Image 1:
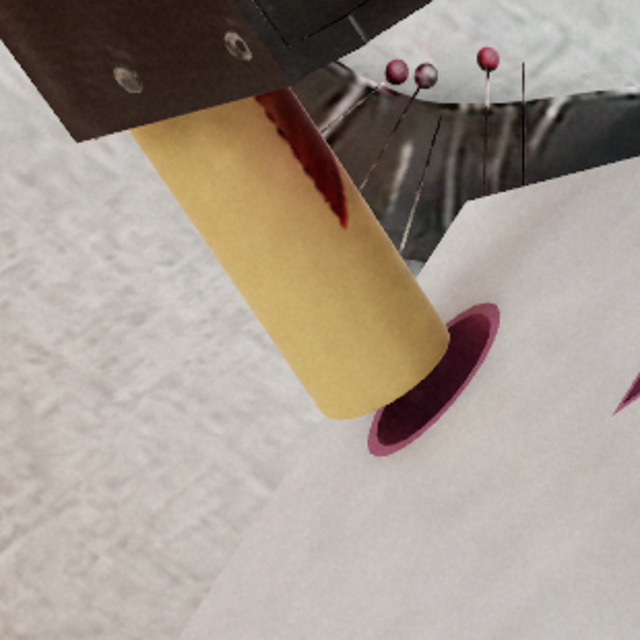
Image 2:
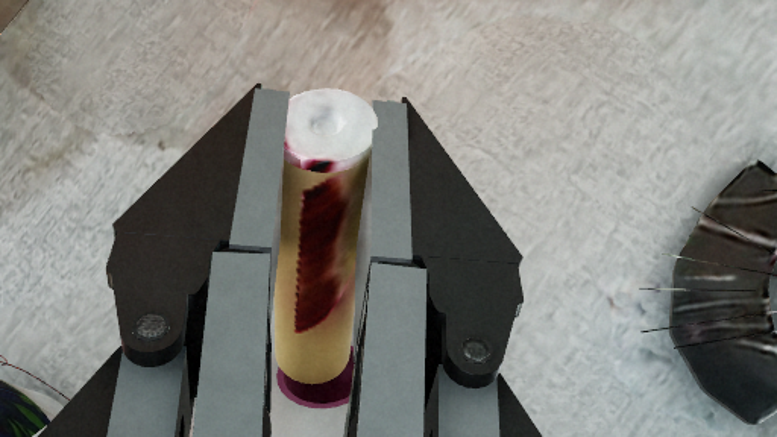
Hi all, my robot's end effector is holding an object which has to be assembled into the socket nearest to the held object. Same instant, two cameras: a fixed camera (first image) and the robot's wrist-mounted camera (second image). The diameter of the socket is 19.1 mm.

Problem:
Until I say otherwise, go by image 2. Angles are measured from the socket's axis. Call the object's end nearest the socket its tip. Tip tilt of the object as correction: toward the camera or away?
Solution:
As correction, the tip should be tilted 16° toward the camera.
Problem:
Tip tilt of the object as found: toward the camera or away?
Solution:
As found, the tip is tilted 16° away from the camera.
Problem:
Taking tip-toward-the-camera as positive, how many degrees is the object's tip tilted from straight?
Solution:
-16 degrees
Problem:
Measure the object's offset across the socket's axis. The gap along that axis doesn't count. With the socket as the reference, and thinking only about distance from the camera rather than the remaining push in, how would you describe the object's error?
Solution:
Further from the camera than the target
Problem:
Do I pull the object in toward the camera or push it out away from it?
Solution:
Pull it in toward the camera, 1.8 mm.
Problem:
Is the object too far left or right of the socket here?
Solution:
left
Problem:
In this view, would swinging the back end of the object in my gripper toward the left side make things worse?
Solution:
No
